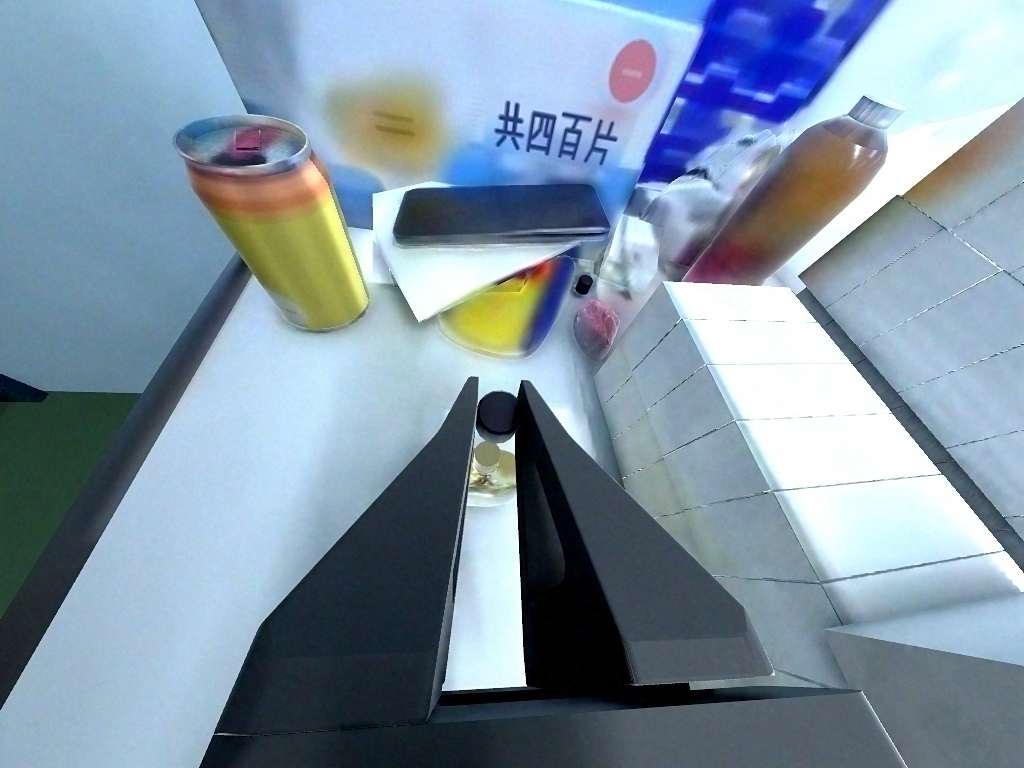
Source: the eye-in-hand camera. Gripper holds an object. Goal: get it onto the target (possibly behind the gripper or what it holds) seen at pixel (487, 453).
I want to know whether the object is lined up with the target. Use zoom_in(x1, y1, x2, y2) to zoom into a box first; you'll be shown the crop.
zoom_in(420, 350, 540, 470)
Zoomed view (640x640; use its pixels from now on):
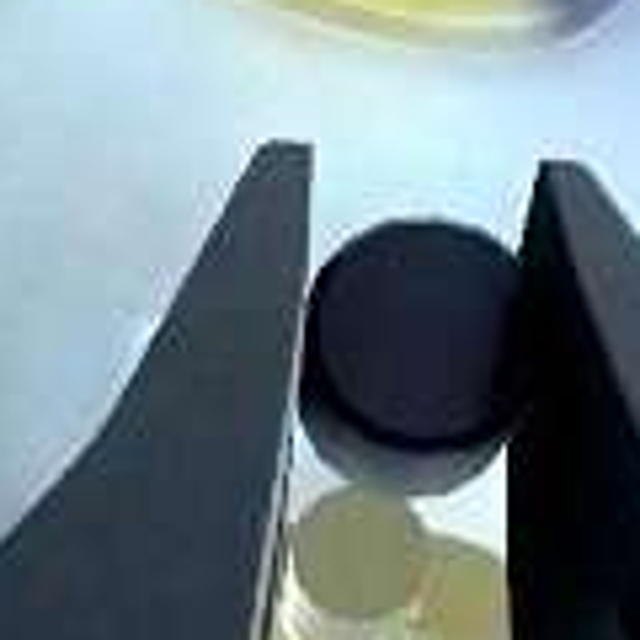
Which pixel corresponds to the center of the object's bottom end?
[407, 389]
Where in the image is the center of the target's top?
[361, 551]
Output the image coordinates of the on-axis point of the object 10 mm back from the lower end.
[423, 346]
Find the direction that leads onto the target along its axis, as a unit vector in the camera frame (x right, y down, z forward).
[-0.15, 0.51, 0.85]
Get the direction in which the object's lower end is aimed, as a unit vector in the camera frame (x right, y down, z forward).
[-0.14, 0.38, 0.91]
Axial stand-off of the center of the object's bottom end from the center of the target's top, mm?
29 mm
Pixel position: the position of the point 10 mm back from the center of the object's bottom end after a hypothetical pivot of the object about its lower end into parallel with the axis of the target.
[424, 323]
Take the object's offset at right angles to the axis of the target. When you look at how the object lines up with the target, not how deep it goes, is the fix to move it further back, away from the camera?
No
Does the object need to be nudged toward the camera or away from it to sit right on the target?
Toward it
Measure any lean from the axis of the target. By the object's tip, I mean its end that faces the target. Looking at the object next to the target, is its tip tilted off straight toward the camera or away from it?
Its tip is tilted off away from the camera.
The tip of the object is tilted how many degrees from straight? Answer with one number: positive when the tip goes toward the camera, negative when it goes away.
-8°
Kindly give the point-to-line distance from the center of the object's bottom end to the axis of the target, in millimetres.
2 mm
